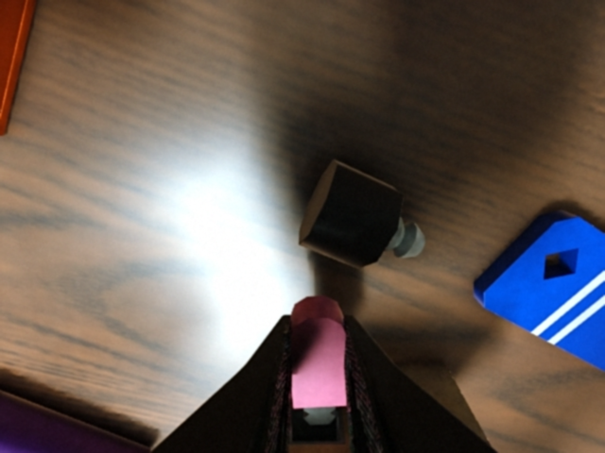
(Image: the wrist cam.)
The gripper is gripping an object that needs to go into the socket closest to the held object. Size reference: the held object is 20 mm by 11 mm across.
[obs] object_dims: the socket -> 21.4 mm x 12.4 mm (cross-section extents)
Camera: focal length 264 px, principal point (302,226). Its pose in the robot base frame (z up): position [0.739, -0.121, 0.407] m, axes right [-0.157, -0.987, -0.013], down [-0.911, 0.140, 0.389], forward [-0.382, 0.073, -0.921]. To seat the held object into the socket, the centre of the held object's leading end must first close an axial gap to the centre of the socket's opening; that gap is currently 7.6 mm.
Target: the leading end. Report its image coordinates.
(319,418)
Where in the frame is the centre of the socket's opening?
(314,425)
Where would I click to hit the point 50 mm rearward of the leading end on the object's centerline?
(317,326)
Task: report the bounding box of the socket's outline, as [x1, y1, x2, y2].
[288, 410, 340, 441]
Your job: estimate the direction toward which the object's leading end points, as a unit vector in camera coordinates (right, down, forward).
[0.04, 0.92, 0.40]
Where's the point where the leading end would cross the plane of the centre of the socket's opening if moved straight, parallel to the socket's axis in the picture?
(319,430)
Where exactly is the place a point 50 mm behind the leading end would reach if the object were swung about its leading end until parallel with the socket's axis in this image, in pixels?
(318,326)
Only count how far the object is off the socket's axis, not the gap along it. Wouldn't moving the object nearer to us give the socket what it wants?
No
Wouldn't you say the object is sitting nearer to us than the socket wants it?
Yes
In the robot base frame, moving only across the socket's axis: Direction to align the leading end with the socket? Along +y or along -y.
+y
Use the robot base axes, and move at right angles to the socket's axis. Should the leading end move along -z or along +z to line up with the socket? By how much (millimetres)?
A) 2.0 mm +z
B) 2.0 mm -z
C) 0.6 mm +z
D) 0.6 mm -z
B
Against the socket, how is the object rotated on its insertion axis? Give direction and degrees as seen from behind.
Anticlockwise 2°
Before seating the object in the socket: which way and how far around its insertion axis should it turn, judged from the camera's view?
clockwise 2°
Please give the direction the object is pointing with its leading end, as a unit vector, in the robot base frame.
[-0.99, 0.12, -0.01]
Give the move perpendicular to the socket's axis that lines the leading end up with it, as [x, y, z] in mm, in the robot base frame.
[0.3, 2.3, -2.0]
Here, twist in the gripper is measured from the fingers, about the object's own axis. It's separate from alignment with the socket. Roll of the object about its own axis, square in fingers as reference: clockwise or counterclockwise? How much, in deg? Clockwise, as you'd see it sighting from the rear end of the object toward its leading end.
counterclockwise, 3 deg
